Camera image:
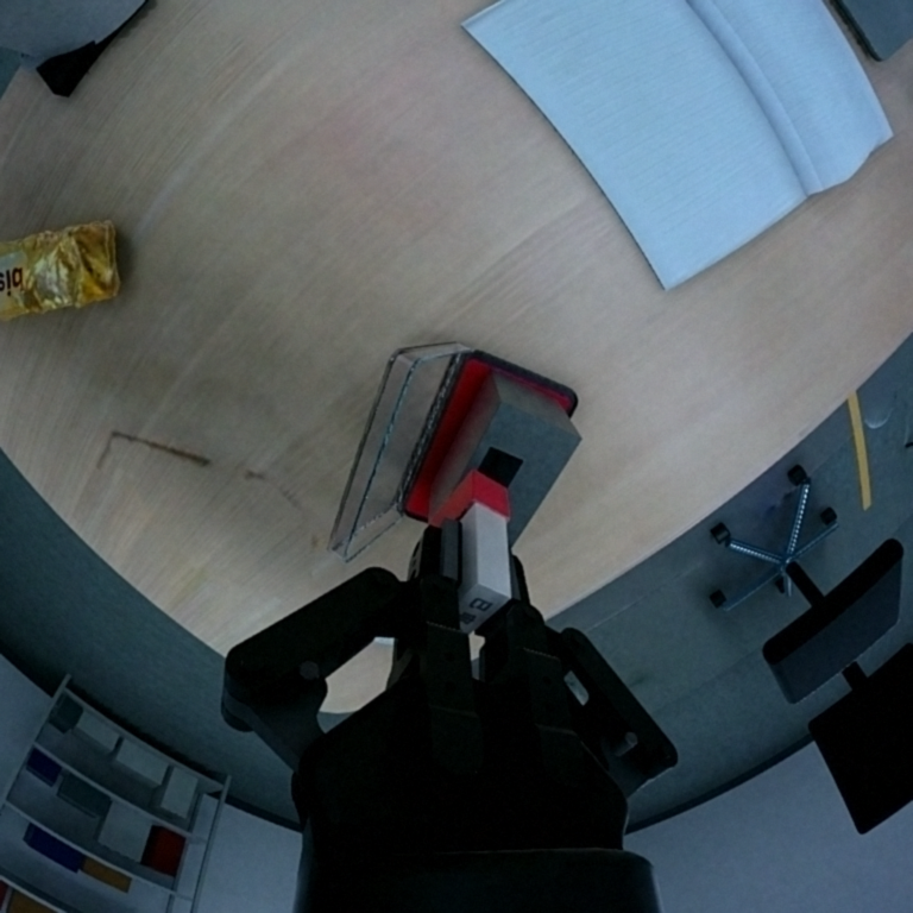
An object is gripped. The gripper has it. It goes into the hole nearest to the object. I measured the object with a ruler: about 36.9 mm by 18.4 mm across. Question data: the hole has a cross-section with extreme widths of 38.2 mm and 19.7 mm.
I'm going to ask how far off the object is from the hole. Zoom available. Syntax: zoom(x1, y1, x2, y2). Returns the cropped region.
zoom(340, 400, 620, 680)
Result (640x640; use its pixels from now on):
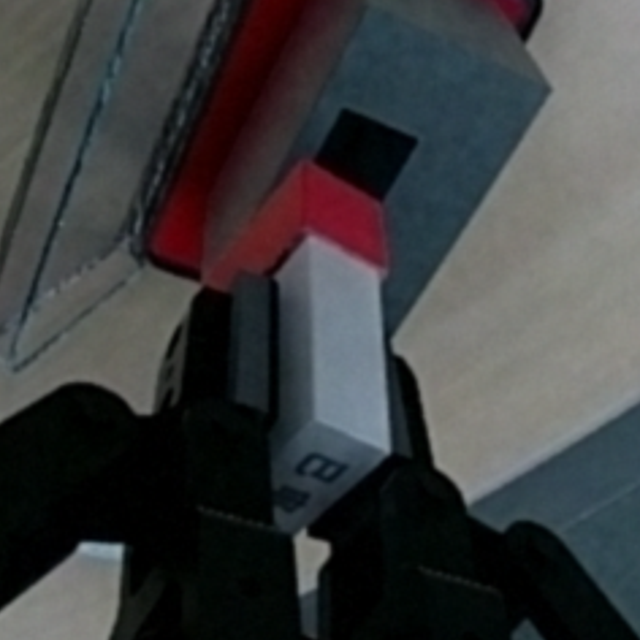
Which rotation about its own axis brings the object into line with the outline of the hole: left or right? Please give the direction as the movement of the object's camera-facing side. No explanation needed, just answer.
Left
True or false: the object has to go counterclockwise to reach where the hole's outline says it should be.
True.
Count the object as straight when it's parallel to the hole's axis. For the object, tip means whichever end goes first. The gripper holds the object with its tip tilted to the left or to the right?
The tip is tilted to the right.
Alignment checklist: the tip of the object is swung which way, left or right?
right
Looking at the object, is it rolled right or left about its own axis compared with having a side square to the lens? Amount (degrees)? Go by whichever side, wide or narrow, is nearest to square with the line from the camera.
34 degrees right
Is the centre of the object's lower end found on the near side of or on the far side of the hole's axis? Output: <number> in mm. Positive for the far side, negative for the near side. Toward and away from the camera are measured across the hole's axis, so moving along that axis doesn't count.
-9.2
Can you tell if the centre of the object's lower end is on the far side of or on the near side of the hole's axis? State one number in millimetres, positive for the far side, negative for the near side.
-9.2
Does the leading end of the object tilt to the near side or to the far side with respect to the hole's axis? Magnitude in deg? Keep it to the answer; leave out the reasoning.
3 degrees to the near side
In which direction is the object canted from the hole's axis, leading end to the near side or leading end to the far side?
Near side
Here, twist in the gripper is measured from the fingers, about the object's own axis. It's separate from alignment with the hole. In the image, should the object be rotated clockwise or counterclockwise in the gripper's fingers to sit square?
counterclockwise
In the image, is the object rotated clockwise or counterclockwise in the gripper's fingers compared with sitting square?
clockwise
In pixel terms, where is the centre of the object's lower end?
(288, 244)
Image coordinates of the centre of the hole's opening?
(343, 190)
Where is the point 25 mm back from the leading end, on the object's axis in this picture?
(288, 328)
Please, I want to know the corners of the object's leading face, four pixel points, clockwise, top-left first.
(303, 157), (381, 202), (275, 322), (200, 284)
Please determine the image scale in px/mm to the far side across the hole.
3.7
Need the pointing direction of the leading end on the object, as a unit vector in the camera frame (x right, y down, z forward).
[0.02, -0.50, 0.86]
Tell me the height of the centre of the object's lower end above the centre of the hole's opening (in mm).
33.9
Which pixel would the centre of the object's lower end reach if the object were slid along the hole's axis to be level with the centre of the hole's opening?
(282, 162)
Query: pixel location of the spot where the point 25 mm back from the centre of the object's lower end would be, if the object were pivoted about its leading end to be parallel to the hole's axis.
(293, 322)
